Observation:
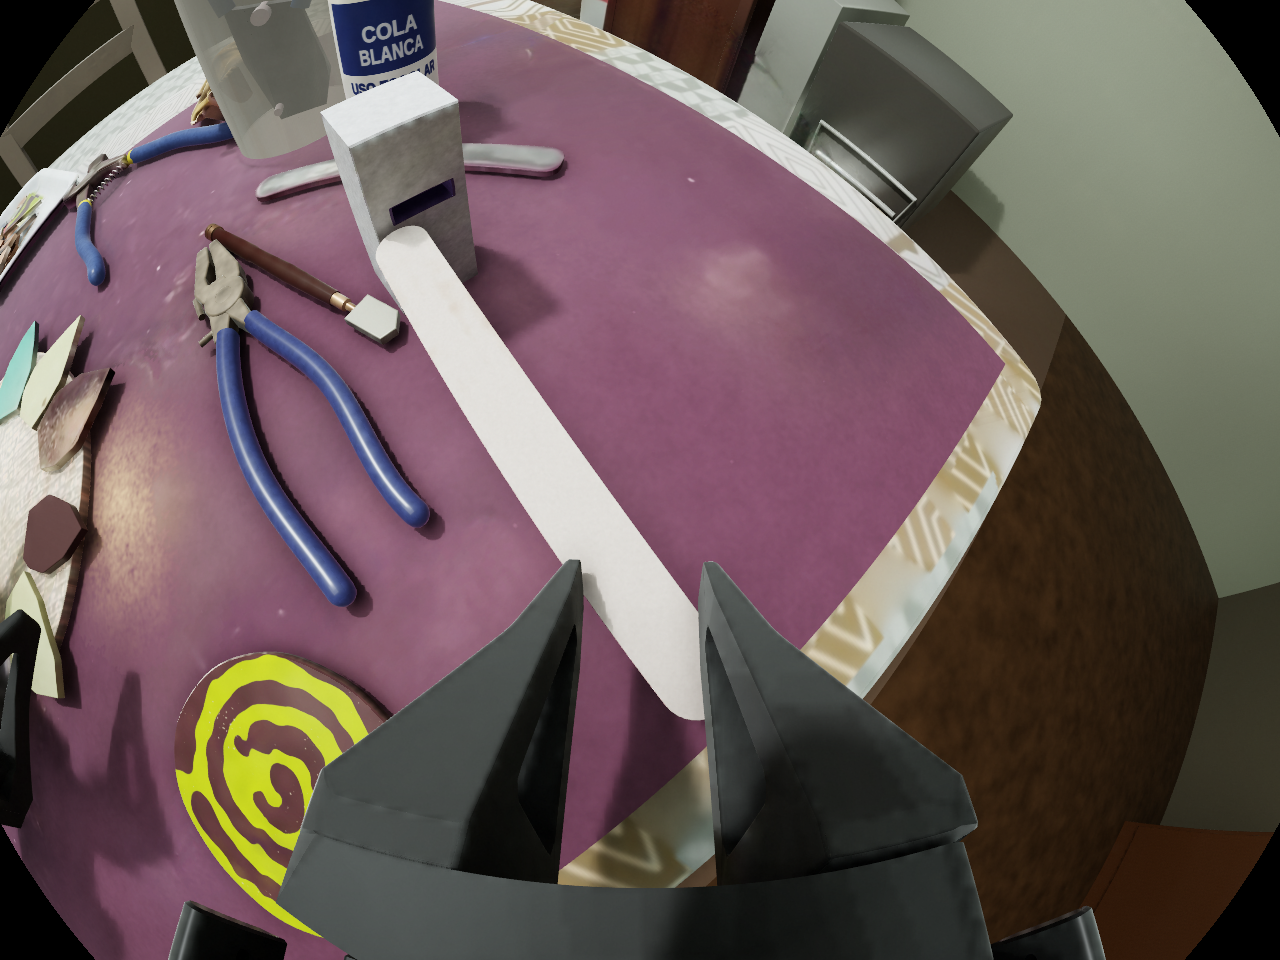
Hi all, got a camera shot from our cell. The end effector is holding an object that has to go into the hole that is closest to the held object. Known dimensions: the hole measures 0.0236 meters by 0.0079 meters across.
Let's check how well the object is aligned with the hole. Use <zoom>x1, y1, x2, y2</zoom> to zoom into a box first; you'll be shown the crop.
<zoom>250, 120, 520, 390</zoom>
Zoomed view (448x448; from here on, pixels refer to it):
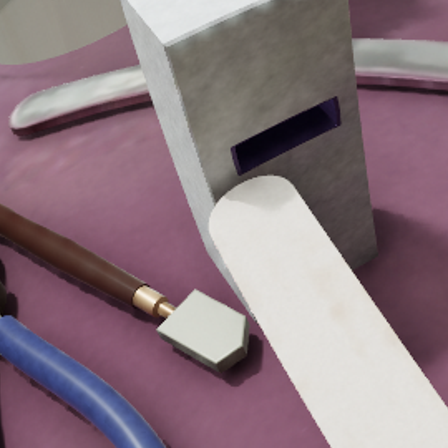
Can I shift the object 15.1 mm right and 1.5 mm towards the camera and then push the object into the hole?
Not yet. Swing the object's rear end 3.8° right and 3.2° away from the camera, pivoting on its leading end. Turn it 7.8° clockwise, as seen from its rear end. Then make that move, and guide it straight in.
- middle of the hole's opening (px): (287, 135)
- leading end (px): (239, 191)
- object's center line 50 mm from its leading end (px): (332, 341)
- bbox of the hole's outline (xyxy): [234, 98, 337, 173]
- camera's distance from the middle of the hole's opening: 18.9 cm
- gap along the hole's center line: 2.5 mm
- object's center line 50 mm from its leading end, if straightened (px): (353, 336)
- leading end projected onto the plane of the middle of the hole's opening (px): (235, 185)
